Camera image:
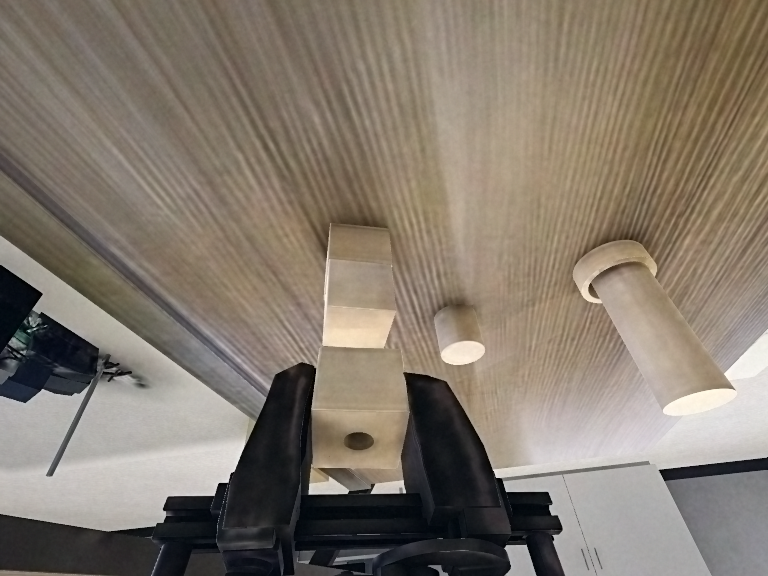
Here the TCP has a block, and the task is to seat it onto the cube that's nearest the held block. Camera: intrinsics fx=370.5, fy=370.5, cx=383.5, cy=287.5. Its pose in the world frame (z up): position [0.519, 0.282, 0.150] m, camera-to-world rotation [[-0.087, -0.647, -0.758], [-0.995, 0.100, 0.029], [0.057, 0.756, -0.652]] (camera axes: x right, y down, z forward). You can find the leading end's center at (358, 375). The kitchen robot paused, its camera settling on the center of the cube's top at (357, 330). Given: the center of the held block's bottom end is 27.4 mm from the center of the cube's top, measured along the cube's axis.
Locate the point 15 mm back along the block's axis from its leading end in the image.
(358, 408)
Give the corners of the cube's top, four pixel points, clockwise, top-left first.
(326, 306), (397, 311), (383, 349), (321, 346)
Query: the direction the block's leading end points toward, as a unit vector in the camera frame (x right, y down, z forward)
[-0.05, -0.56, 0.83]
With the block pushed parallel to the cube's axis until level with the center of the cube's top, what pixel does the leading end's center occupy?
(357, 316)
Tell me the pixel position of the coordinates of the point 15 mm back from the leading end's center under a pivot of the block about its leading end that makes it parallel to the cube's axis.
(358, 415)
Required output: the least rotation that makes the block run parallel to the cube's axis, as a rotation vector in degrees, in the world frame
[-1, -15, 0]
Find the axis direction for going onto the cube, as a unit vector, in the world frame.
[0.00, 0.00, -1.00]
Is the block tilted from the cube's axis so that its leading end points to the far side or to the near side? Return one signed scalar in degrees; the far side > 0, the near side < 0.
15
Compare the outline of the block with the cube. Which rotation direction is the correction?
Clockwise
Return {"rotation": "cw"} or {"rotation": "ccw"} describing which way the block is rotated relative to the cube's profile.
{"rotation": "ccw"}
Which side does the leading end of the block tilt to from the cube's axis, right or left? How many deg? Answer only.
1 degree right
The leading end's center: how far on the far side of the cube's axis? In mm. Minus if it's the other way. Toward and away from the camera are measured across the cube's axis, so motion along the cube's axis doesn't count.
-9.7
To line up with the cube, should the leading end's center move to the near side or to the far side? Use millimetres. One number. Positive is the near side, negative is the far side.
-9.7
